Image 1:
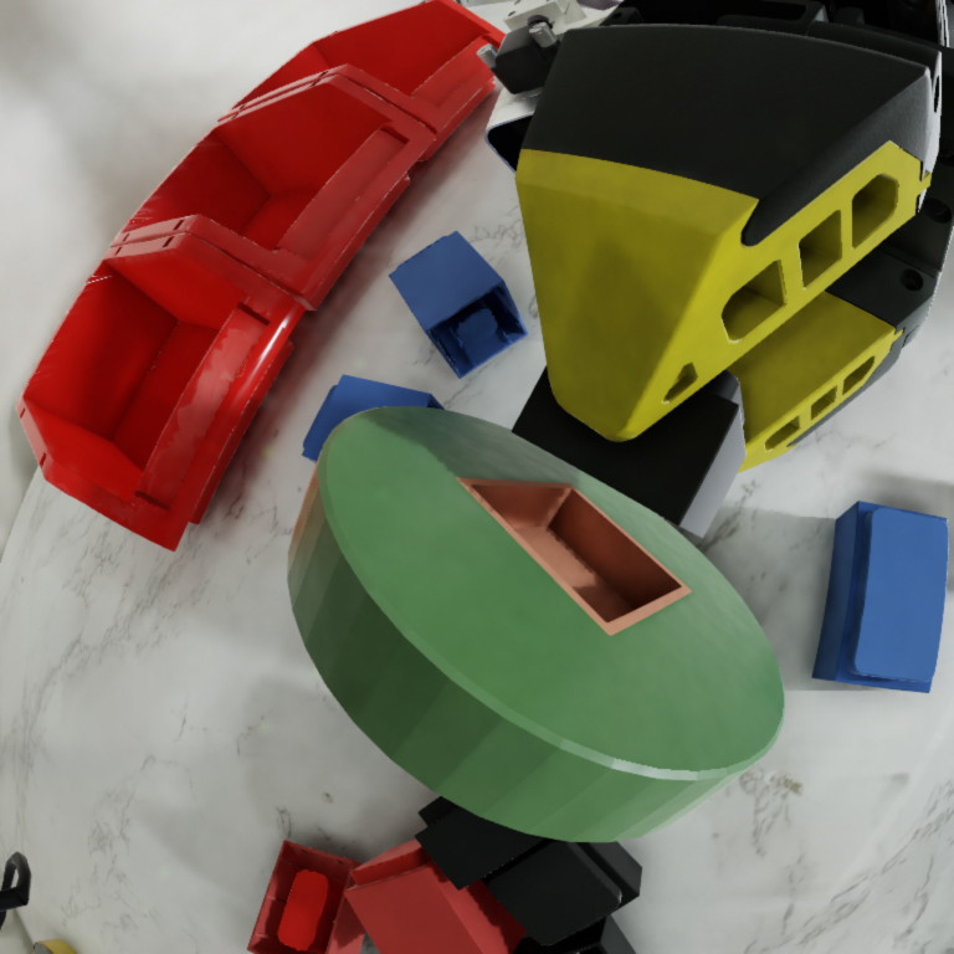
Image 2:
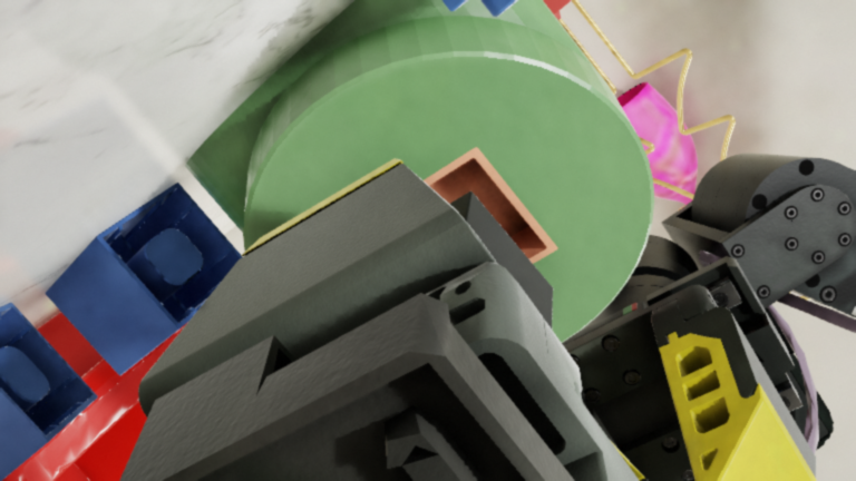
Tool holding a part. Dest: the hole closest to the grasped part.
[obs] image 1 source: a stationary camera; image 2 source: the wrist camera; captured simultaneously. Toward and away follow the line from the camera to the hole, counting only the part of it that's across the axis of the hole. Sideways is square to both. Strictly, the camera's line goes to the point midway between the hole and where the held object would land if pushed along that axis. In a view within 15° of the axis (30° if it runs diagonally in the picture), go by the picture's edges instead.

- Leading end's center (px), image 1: (617, 490)
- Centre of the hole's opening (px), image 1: (585, 540)
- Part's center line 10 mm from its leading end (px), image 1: (643, 440)
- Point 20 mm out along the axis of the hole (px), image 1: (645, 450)
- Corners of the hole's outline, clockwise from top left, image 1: (469, 484), (571, 488), (682, 586), (606, 623)
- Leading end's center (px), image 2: (457, 271)
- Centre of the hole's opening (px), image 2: (452, 240)
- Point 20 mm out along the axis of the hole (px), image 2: (465, 296)
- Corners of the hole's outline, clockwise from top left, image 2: (353, 233), (474, 157), (547, 247), (434, 313)
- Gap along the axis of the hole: 11.2 mm
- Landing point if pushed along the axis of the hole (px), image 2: (451, 241)
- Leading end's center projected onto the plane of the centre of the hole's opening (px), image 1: (584, 539)
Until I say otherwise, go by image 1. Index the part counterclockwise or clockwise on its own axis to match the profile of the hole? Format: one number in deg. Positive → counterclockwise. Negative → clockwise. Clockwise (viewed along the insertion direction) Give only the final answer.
-4
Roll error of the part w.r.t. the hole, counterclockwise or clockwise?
Counterclockwise
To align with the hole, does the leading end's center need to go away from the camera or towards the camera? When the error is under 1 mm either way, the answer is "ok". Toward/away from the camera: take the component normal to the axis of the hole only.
ok
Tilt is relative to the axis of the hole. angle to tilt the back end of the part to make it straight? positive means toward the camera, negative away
+14°
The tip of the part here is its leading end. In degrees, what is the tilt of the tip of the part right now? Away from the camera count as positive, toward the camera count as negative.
-14°
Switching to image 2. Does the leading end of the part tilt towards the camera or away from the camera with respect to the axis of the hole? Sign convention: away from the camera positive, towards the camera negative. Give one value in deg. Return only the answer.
7
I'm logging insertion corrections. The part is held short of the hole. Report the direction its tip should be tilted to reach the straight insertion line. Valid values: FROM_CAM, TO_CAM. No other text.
TO_CAM
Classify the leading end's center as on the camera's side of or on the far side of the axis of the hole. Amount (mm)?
Far side, 0.1 mm
